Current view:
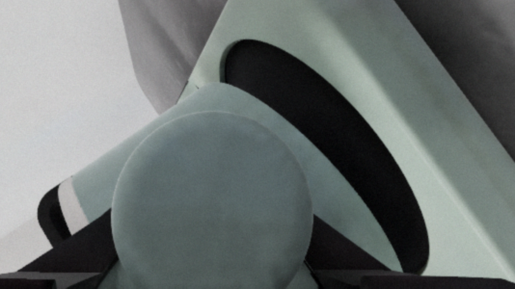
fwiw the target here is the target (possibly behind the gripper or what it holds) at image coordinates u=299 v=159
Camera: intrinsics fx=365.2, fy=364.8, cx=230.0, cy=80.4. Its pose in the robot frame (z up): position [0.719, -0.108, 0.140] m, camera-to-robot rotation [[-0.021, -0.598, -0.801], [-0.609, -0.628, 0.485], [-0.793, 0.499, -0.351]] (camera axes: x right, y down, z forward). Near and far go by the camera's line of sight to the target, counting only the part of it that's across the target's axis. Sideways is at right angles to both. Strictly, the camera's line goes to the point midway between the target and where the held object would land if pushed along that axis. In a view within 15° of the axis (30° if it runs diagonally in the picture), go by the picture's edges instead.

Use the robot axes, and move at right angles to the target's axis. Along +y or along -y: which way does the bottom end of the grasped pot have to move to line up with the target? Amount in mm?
+y, 5.0 mm
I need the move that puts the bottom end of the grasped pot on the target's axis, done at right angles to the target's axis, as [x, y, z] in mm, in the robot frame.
[10.8, 5.0, 0.0]
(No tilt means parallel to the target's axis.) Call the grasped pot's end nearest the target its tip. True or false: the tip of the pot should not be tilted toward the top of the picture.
True
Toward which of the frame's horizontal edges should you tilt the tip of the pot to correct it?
Toward the bottom edge
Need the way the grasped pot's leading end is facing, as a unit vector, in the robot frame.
[0.03, 0.06, -1.00]
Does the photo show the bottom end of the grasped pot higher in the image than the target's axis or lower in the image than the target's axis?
lower
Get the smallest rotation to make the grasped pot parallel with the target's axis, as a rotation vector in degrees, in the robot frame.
[-4, 2, 0]
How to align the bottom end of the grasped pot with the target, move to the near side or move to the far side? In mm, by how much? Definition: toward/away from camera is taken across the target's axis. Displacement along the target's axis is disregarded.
near side, 9.4 mm
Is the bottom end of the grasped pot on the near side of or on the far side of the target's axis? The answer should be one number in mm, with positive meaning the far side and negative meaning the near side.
9.4
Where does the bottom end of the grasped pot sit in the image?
[283, 189]
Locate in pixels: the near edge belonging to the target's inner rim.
[356, 110]
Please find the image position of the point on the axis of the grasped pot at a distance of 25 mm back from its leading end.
[252, 218]
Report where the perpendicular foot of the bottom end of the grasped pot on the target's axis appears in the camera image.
[279, 175]
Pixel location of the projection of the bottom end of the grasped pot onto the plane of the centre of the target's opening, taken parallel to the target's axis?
[303, 173]
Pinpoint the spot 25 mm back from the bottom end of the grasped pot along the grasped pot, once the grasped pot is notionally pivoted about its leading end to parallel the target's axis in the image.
[250, 216]
